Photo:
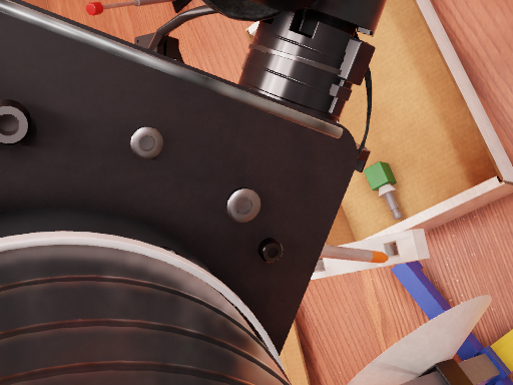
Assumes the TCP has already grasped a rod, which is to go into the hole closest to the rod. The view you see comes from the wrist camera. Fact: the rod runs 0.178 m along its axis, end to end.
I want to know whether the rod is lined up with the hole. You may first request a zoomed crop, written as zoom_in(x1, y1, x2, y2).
zoom_in(320, 210, 430, 320)
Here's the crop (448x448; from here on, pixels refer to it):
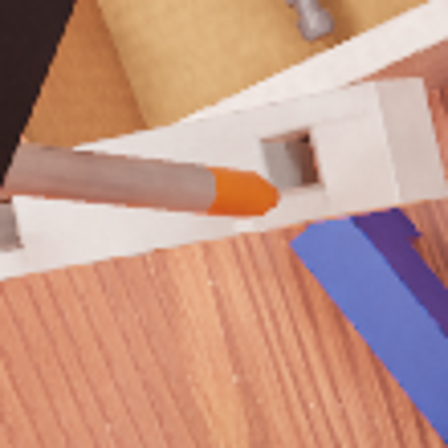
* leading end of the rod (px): (271, 197)
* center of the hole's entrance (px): (288, 163)
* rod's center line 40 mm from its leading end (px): (44, 172)
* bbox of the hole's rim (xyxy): [257, 130, 320, 196]
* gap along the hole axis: 4 mm
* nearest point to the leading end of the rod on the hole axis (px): (271, 164)
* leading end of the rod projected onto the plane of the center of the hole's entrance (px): (288, 196)
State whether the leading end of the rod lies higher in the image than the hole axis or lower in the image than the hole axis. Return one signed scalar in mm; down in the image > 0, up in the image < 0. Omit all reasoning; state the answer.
+4
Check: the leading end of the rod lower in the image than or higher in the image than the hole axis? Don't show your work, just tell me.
lower
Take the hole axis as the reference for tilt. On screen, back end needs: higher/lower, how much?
Lower, 6°
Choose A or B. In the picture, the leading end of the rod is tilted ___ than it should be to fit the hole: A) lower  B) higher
A
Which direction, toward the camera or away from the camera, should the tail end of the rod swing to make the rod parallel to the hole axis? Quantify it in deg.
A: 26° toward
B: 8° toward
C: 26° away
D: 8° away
B
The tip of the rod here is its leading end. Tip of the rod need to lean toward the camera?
No
